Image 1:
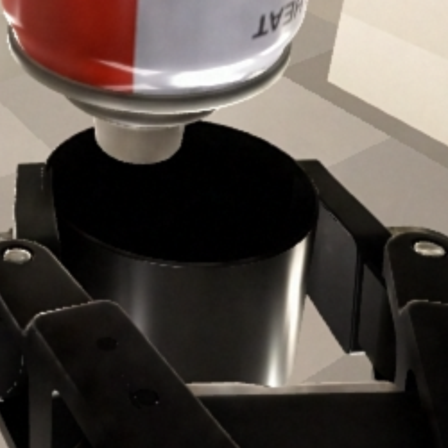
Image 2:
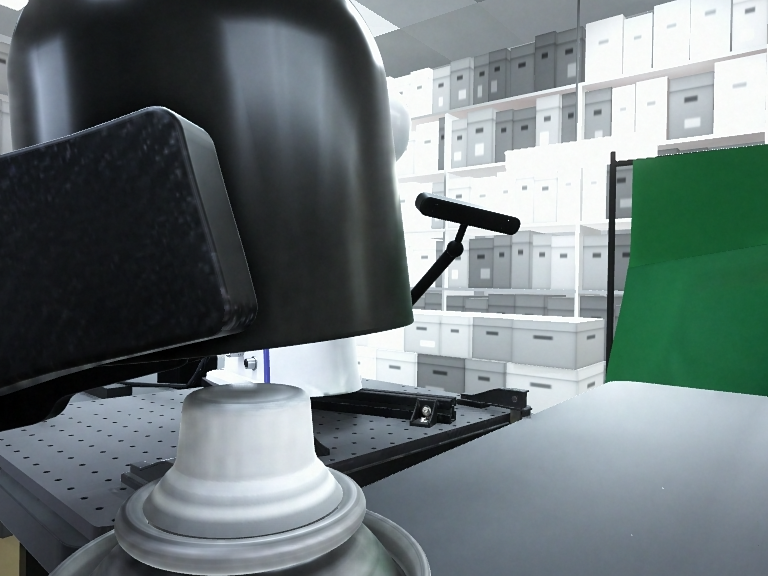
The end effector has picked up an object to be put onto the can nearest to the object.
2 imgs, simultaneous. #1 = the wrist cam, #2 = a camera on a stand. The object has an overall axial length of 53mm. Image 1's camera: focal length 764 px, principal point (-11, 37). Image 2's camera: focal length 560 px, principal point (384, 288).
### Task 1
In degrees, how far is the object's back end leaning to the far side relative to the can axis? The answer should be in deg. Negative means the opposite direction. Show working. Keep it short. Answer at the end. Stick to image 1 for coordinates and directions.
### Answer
Leading end at (175, 178)
30 mm back along its center line: (168, 300)
If it were straight, that would be at (164, 288)
The difference has a component of 12.1 px to the near side
At about 3.55 px/mm, that's 12.1 / 3.55 = 3.4 mm
Its back end leans asin(3.4 / 30) = 7° that way, so its leading end points to the far side
So: -7
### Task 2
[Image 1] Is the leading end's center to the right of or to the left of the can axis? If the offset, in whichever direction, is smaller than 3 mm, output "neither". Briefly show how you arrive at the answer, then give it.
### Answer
Leading end at (175, 178), can at (138, 140)
Gap along the axis ≈ 6.2 mm
Pushed straight on, it lands at (177, 153)
Its miss has a component of 40.7 px right
Scale that way ≈ 5.25 px/mm
Offset = 40.7 / 5.25 = 7.8 mm
So: right
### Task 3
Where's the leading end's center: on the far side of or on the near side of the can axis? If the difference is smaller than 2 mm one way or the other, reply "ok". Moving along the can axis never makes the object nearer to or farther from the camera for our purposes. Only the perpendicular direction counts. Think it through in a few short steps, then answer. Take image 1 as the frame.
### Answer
Image 1: leading end at (175, 178), can at (138, 140)
Image 2: leading end at (237, 340), can at (248, 391)
Let g be the gap along the axis, d the offset away from image 1's camera, and s the offset to the right in image 1
s ≈ 7.8 mm
In image 1 it looks 6.9 mm out along the axis: 0.81 g - 0.59 d + 0.02 s = 6.9
In image 2 it looks -1.7 mm across the axis (right is positive): 0.99 d + 0.15 s = -1.7
Solving: g = 6.2 mm, d = -2.9 mm
So: near side
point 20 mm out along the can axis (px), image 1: (132, 216)
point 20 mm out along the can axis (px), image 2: (251, 244)
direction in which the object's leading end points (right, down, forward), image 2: [0.10, 0.99, -0.01]
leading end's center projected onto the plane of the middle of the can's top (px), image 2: (237, 381)
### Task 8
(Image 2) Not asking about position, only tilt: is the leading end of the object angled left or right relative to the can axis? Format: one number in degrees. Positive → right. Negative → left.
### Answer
6
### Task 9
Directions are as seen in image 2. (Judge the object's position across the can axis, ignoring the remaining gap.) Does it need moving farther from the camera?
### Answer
No.
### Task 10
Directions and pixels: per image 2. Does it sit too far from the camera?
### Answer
Yes.
